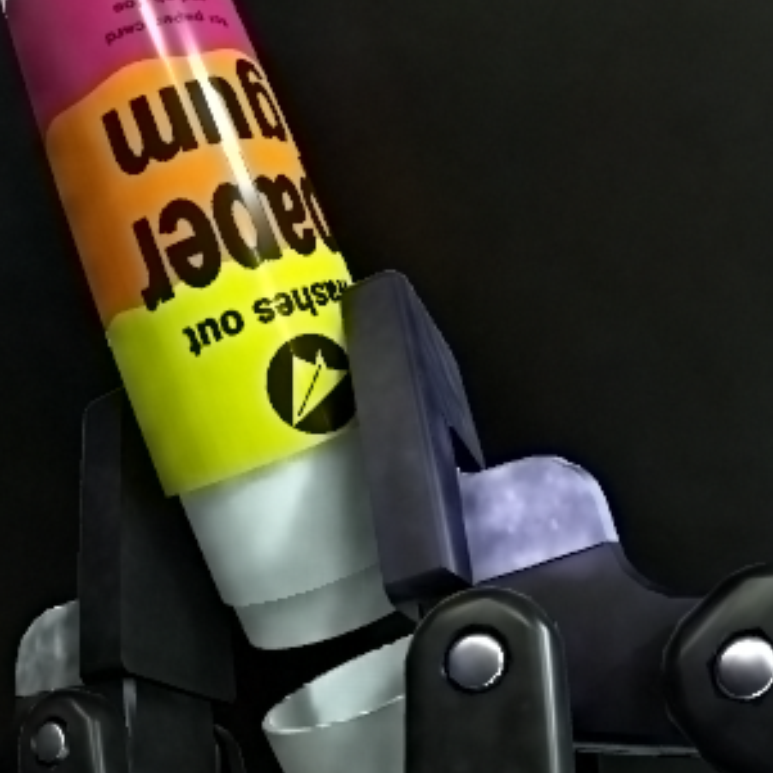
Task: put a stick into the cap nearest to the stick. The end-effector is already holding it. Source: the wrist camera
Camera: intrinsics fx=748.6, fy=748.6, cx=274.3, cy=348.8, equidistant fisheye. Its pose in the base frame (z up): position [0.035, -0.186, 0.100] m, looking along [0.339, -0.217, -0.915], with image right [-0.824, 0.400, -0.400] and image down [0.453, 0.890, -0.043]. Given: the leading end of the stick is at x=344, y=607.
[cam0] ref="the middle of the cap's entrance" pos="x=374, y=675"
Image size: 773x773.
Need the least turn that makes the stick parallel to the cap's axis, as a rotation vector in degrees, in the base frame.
[6, 0, 5]

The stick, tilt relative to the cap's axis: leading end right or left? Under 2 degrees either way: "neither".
Left

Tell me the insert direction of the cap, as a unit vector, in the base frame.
[0.00, 1.00, 0.00]

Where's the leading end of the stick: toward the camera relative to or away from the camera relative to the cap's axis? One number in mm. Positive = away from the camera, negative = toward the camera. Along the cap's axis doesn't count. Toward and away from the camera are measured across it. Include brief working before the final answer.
Leading end at x=344, y=607, cap at x=374, y=675
Gap along the axis ≈ 9.6 mm
Pushed straight in, it lands at x=376, y=675
Its miss has a component of 1.0 px toward the camera
Scale that way ≈ 1.83 px/mm
Offset = 1.0 / 1.83 = 0.5 mm
So: -0.5

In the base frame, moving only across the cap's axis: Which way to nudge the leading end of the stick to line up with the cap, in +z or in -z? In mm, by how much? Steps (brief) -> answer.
Move right ≈ -0.1 mm, along [-0.92, 0.00, -0.40]
Move away from the camera ≈ 0.6 mm, along [0.40, 0.00, -0.92]
z: -0.1 × -0.4 + 0.6 × -0.92 = -0.5 mm
So: 0.5 mm -z

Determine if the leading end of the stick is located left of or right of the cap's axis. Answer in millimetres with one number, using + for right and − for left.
0.1

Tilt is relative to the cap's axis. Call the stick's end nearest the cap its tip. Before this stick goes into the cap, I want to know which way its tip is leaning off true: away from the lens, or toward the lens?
Away from the lens

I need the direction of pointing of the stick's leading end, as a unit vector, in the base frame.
[0.09, 0.99, -0.10]

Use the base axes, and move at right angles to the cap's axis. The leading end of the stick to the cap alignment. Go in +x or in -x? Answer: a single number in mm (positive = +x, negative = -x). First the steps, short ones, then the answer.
Move right ≈ -0.1 mm, along [-0.92, 0.00, -0.40]
Move away from the camera ≈ 0.6 mm, along [0.40, 0.00, -0.92]
x: -0.1 × -0.92 + 0.6 × 0.4 = 0.3 mm
So: 0.3

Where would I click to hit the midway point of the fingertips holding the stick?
x=272, y=376

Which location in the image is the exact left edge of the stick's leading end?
x=250, y=642

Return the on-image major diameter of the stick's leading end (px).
203

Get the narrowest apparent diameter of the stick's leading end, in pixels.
51

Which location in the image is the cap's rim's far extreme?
x=365, y=654

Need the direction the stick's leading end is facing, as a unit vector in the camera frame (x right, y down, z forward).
[0.36, 0.93, -0.10]

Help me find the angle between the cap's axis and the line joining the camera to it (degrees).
77

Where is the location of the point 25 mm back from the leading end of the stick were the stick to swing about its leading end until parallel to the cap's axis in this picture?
x=262, y=421

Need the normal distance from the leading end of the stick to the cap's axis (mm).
0.6
